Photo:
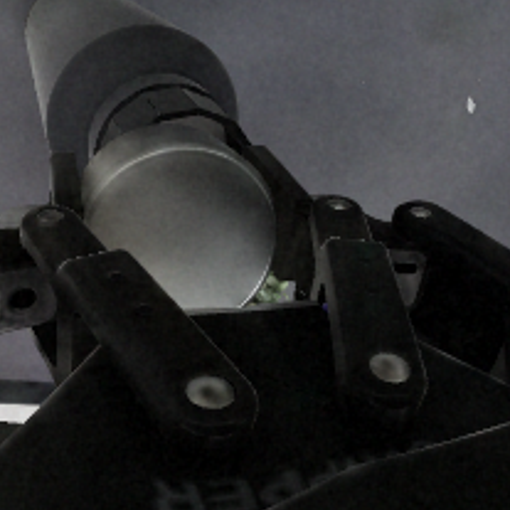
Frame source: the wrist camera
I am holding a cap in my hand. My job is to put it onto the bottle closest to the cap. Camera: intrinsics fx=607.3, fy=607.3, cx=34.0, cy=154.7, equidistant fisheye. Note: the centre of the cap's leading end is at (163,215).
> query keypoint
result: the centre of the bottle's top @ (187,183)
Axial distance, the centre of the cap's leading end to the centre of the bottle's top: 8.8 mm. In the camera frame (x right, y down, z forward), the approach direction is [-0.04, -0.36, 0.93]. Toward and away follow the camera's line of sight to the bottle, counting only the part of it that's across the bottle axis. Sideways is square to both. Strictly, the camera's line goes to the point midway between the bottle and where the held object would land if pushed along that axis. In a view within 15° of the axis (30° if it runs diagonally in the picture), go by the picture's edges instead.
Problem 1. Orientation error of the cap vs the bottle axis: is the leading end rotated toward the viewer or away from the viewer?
Away

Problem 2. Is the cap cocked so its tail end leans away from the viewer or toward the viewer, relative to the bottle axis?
Toward

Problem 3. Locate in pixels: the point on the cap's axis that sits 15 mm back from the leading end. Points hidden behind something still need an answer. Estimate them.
(173,234)

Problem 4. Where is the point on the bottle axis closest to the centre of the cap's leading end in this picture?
(195,196)

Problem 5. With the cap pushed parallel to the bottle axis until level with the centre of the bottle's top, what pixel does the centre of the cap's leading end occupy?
(155,201)

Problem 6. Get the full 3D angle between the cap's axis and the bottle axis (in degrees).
9
